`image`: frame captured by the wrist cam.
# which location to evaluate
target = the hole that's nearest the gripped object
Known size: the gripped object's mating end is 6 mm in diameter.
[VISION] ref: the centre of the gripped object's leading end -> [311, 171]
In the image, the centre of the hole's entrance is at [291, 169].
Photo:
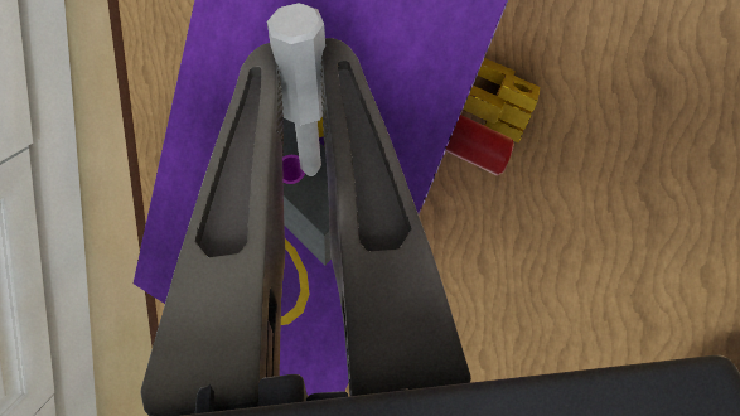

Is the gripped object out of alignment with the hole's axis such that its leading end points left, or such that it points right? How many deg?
1° right
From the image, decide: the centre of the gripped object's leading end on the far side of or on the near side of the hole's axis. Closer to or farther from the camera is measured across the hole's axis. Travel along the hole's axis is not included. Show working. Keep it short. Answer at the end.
Leading end at [311, 171], hole at [291, 169]
Gap along the axis ≈ 13.0 mm
Pushed straight in, it lands at [312, 186]
Its miss has a component of 20.5 px to the near side
Scale that way ≈ 3.19 px/mm
Offset = 20.5 / 3.19 = 6.4 mm
So: Near side
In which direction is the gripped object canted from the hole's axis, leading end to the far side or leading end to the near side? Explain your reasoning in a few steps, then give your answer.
If it were straight, the gripped object would be seen about 20° from end-on
It's seen about 31° from end-on
Its back end leans 31 - 20 = 11° to the far side, so its leading end points to the near side
So: Near side
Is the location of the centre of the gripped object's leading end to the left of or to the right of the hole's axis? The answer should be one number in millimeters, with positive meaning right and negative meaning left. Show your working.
Leading end at [311, 171], hole at [291, 169]
Gap along the axis ≈ 13.0 mm
Pushed straight in, it lands at [312, 186]
Its miss has a component of 19.4 px right
Scale that way ≈ 3.22 px/mm
Offset = 19.4 / 3.22 = 6.0 mm
So: +6.0
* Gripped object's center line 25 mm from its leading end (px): [305, 120]
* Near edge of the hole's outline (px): [292, 181]
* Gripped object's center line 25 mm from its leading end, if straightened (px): [309, 138]
